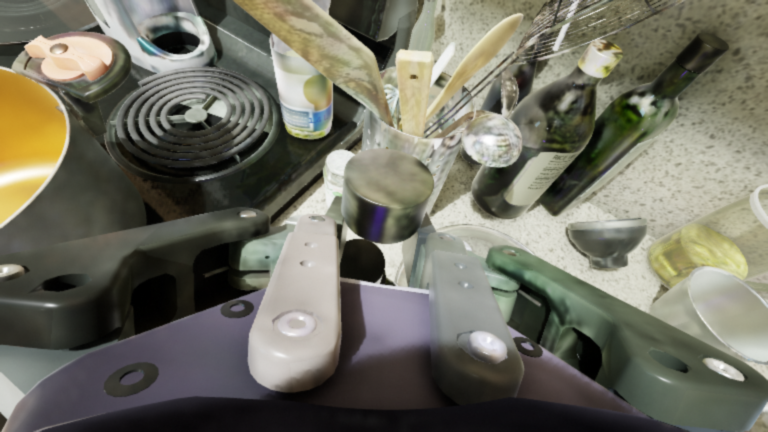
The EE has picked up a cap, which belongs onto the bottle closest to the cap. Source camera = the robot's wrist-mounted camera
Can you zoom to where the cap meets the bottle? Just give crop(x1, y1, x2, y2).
crop(270, 120, 480, 330)
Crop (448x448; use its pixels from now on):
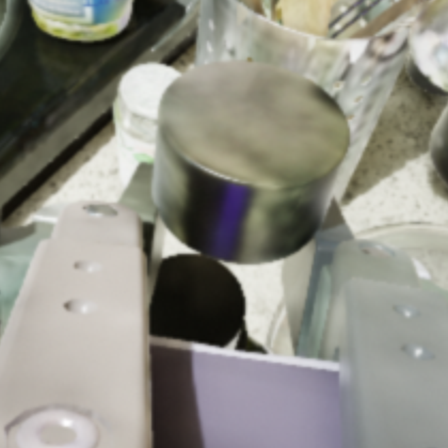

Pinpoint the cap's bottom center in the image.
(238, 200)

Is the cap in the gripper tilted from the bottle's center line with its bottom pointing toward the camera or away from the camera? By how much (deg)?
Toward, 12°

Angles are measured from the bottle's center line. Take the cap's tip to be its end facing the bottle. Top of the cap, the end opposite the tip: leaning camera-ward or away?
Away

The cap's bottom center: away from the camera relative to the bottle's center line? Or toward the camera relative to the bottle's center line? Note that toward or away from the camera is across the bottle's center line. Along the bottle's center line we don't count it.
Away

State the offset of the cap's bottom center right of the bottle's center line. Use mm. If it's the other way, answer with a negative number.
5

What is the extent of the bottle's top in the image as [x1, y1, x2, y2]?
[132, 252, 245, 357]

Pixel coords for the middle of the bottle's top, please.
(189, 302)

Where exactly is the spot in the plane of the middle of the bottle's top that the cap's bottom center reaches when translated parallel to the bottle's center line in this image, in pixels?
(217, 288)

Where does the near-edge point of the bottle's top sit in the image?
(178, 357)

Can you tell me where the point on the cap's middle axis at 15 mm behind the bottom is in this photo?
(251, 135)

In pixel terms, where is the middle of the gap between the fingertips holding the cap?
(228, 224)

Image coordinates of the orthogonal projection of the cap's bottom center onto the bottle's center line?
(203, 215)

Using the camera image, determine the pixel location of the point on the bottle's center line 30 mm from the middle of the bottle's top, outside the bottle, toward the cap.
(200, 234)

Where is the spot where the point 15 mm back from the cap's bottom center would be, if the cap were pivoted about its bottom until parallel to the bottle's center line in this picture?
(250, 149)

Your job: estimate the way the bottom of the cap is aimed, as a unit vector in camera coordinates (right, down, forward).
[-0.15, 0.68, 0.72]
